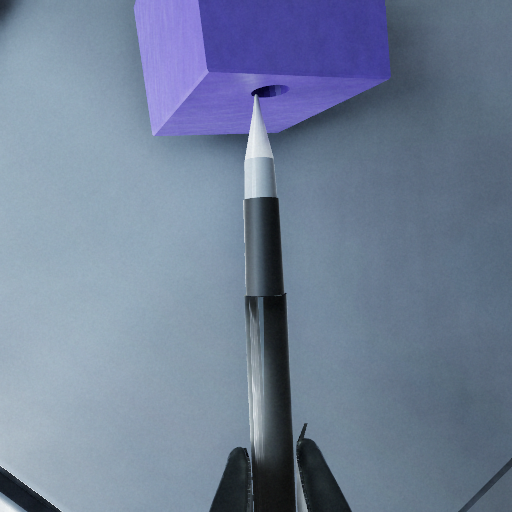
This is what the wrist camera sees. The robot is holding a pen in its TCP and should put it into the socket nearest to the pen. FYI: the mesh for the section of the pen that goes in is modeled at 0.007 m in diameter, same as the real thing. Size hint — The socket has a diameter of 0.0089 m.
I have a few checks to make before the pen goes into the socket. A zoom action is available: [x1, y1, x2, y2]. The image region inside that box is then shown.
[150, 40, 310, 200]
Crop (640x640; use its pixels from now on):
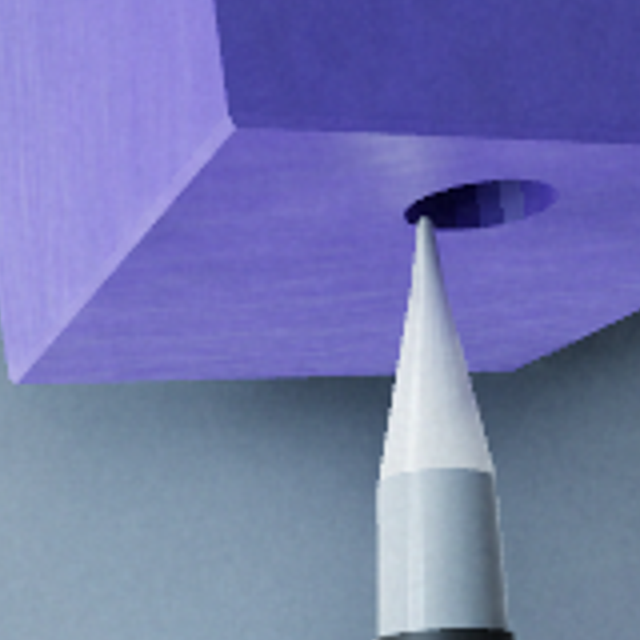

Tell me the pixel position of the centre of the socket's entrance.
(481, 206)

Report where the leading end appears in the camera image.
(425, 220)

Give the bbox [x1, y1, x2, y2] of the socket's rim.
[404, 179, 558, 230]

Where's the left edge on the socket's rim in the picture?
(403, 217)

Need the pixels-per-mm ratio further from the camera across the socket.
5.2

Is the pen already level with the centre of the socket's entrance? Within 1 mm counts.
Yes

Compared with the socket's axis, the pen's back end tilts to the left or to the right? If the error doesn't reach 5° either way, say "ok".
ok

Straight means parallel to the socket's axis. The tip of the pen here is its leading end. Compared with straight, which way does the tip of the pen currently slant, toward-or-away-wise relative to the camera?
Away from the camera

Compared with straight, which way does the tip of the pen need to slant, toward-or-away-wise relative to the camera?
Toward the camera
